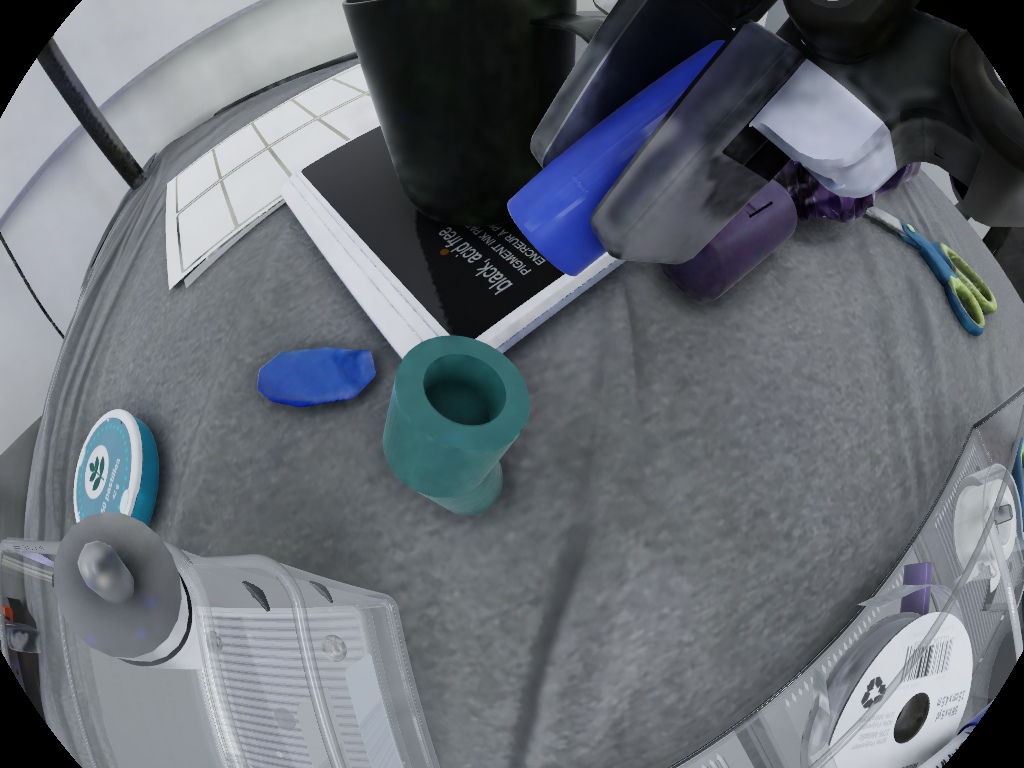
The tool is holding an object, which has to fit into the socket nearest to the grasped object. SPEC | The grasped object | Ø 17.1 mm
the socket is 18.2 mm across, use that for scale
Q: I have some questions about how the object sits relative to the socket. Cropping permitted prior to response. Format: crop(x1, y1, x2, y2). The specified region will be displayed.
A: crop(310, 60, 700, 450)
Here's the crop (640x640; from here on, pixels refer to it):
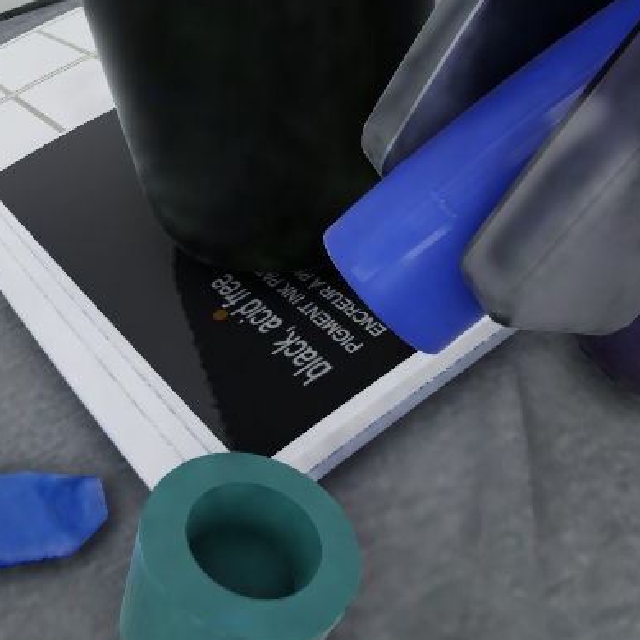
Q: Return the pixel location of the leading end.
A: x=381, y=292
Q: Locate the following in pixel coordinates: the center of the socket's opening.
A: x=255, y=537
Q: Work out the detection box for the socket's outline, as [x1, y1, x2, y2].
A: [185, 482, 321, 599]
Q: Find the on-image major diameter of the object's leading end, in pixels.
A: 165 px
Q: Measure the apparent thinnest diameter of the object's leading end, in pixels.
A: 38 px
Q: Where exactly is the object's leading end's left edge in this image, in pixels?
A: x=323, y=232
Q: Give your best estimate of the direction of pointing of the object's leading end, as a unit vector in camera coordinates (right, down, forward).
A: [-0.70, 0.51, 0.50]
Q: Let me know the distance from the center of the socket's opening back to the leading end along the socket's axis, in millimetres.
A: 34 mm
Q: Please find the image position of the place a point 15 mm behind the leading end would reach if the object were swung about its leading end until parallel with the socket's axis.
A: x=447, y=168
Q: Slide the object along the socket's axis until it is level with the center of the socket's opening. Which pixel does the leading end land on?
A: x=278, y=496
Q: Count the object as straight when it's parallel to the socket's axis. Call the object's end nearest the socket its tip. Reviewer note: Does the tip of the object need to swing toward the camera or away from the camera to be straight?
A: The tip needs to swing 13° away from the camera.
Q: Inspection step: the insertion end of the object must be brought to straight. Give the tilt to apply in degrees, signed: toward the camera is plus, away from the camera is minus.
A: -13°
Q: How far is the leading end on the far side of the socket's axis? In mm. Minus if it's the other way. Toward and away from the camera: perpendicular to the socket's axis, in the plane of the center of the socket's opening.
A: 8
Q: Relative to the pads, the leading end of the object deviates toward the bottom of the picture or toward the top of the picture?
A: down
